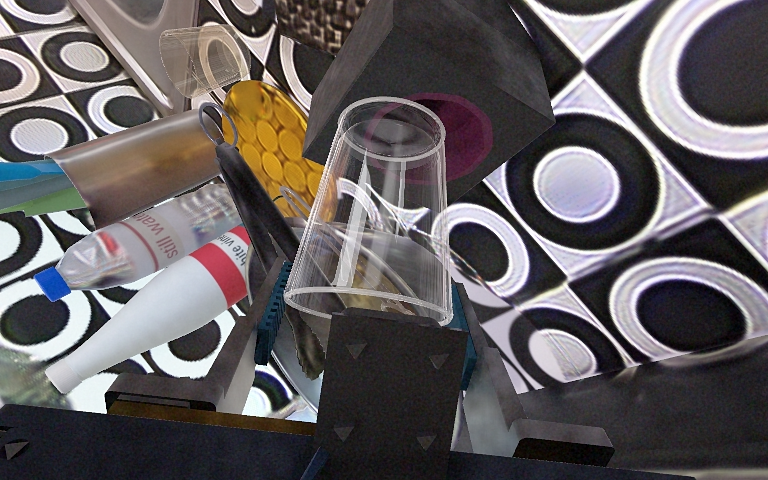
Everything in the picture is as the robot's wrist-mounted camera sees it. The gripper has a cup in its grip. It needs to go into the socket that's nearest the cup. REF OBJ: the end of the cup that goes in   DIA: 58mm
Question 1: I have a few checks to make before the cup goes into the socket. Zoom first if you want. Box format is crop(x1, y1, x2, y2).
crop(160, 0, 620, 460)
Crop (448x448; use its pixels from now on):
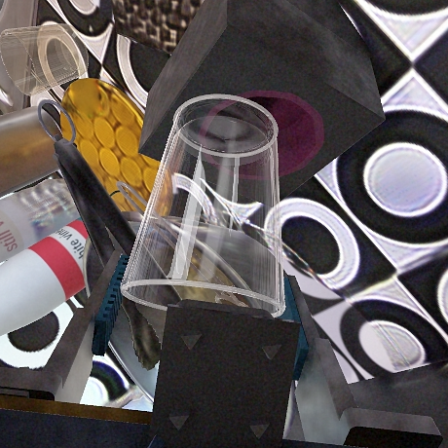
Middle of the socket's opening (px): (260, 140)
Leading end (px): (225, 127)
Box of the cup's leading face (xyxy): [173, 93, 278, 155]
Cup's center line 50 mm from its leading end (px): (213, 220)
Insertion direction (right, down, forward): [0.03, -0.85, 0.53]
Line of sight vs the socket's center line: 46°
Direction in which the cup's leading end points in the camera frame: [0.12, -0.93, 0.34]
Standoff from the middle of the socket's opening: 0.65 cm
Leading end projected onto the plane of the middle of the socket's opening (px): (225, 118)

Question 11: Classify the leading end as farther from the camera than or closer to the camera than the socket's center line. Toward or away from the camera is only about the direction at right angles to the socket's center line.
Closer

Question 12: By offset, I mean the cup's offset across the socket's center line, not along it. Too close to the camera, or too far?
Too close.

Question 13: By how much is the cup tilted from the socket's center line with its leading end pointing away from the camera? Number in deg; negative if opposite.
-12

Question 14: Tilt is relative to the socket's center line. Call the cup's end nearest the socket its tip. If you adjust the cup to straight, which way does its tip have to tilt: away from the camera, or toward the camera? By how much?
Away from the camera, 12 degrees

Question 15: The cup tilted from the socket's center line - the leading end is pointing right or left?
Right

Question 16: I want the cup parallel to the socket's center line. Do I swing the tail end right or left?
Right
